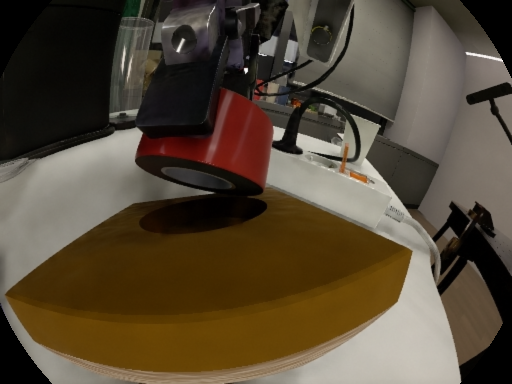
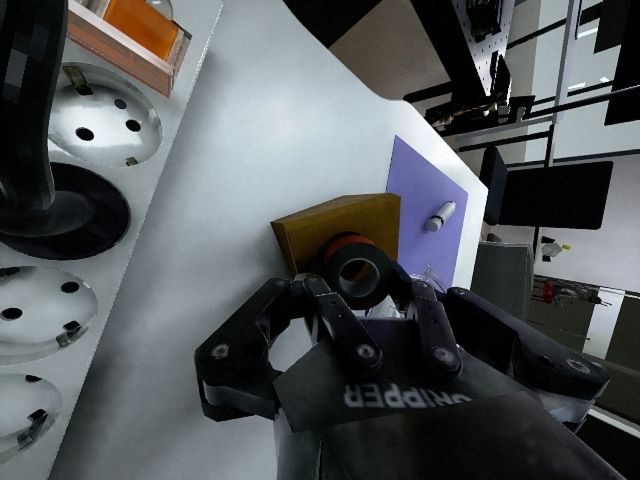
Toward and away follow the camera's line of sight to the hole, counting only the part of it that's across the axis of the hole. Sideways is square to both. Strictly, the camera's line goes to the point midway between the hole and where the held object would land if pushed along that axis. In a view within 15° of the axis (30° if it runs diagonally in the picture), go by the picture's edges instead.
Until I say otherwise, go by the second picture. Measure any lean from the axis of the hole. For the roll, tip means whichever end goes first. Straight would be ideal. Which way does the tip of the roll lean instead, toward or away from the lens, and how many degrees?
Away from the lens, 25°
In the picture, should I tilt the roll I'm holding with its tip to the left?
Yes
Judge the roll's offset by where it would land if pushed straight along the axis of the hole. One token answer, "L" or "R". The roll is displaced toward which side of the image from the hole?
R
